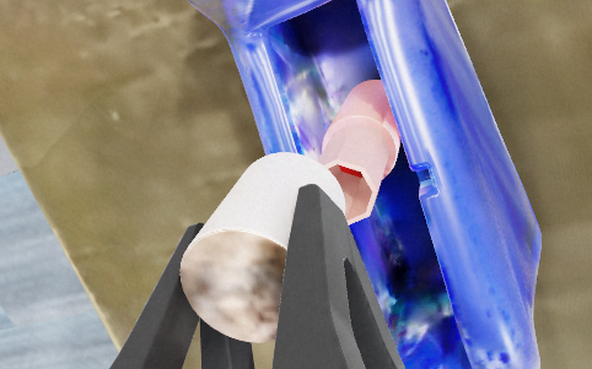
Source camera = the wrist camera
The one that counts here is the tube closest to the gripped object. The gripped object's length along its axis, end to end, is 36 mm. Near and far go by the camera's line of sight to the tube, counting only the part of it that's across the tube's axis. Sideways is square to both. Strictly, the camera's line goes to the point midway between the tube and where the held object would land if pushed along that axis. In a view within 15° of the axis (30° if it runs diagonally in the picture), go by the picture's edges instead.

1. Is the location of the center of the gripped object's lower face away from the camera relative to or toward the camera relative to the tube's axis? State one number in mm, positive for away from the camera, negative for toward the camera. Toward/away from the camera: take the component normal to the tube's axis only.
-8
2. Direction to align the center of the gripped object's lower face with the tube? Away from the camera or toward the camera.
Away
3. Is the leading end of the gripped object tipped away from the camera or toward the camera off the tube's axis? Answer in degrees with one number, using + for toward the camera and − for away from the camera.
1
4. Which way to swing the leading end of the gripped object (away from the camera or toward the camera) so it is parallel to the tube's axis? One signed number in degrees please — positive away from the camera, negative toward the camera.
1
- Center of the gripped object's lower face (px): (291, 202)
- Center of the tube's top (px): (341, 193)
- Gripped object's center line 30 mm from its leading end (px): (253, 272)
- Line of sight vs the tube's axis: 27°
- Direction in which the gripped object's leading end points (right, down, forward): [0.24, -0.48, 0.84]
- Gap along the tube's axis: 31 mm
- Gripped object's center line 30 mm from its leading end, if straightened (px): (253, 270)
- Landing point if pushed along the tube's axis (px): (318, 154)
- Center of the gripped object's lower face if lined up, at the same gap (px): (318, 248)
